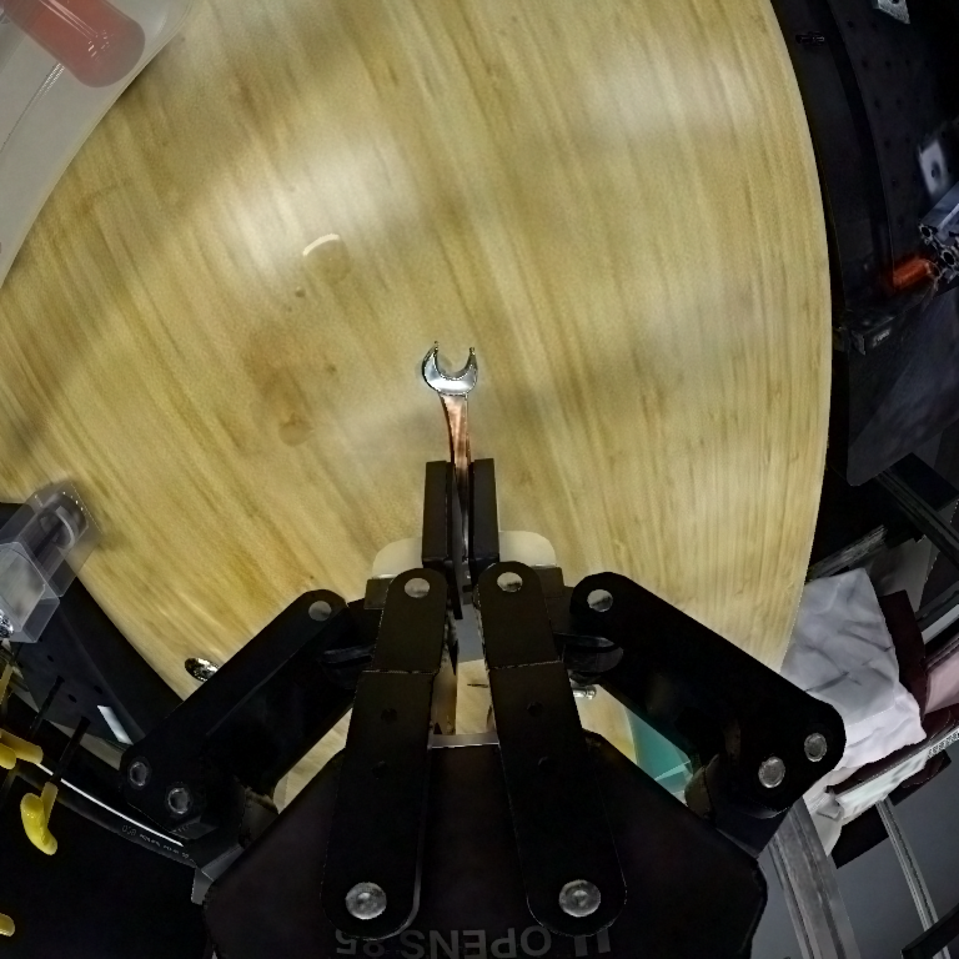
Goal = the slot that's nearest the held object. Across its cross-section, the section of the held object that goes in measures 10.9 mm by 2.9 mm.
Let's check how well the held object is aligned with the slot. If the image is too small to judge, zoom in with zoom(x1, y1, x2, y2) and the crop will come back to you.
zoom(430, 520, 560, 650)
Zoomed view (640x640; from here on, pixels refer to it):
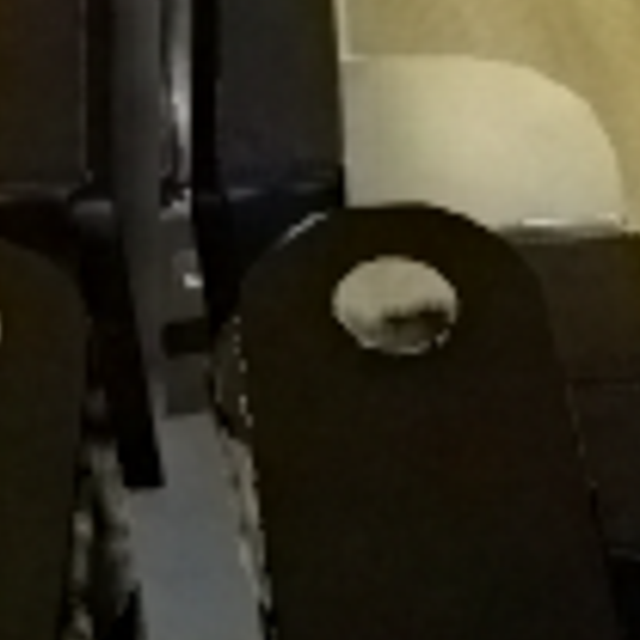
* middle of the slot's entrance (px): [240, 328]
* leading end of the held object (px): [232, 279]
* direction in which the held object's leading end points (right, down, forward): [0.07, 0.71, 0.70]
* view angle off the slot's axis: 44°
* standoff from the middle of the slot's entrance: 5.0 mm
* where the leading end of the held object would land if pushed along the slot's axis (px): [241, 326]
